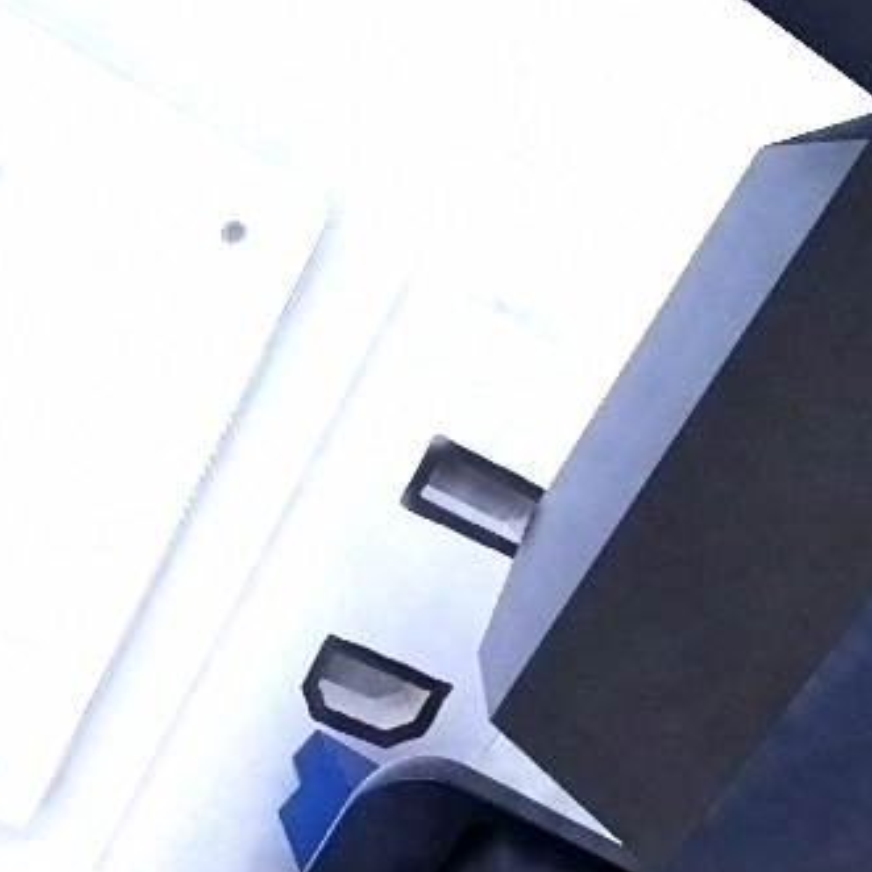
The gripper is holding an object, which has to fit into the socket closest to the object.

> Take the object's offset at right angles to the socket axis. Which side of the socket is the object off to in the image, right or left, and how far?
Left, 8.0 mm

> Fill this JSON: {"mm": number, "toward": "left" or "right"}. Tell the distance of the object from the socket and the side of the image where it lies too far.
{"mm": 8.0, "toward": "left"}

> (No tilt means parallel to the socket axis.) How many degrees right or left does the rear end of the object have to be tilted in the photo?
6° left.

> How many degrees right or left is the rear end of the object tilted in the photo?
6° right.

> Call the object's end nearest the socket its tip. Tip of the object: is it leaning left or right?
Left.

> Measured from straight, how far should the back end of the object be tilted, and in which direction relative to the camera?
5°, toward the camera

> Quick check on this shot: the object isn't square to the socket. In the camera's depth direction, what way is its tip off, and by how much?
Toward the camera, 5°

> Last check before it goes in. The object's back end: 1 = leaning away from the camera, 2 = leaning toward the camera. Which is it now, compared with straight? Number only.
1
